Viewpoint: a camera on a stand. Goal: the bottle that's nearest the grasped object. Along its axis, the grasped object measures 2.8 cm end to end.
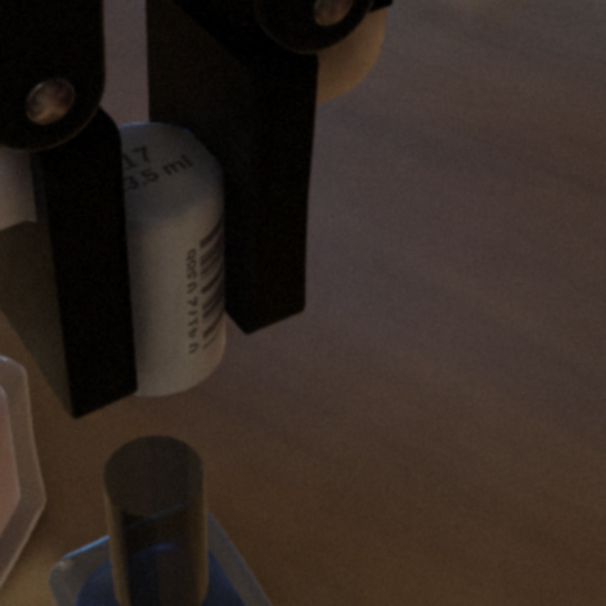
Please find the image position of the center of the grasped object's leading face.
[153, 342]
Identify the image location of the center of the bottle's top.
[154, 475]
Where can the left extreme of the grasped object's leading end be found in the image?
[81, 346]
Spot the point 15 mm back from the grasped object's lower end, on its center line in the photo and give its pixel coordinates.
[149, 252]
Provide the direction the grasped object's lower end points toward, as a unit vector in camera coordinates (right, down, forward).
[-0.01, 0.73, 0.68]
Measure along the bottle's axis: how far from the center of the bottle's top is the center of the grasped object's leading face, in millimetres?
19.6 mm
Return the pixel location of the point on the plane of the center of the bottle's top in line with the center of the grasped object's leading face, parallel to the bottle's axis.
[159, 444]
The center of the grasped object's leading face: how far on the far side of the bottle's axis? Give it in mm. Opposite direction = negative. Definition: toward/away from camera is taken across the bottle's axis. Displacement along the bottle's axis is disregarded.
4.9
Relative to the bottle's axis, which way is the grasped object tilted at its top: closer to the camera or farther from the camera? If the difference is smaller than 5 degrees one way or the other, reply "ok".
ok
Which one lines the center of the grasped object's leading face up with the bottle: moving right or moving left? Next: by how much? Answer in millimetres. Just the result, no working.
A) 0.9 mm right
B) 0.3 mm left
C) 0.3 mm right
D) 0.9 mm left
D
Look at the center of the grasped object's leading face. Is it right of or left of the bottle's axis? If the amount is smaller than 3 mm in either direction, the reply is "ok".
ok
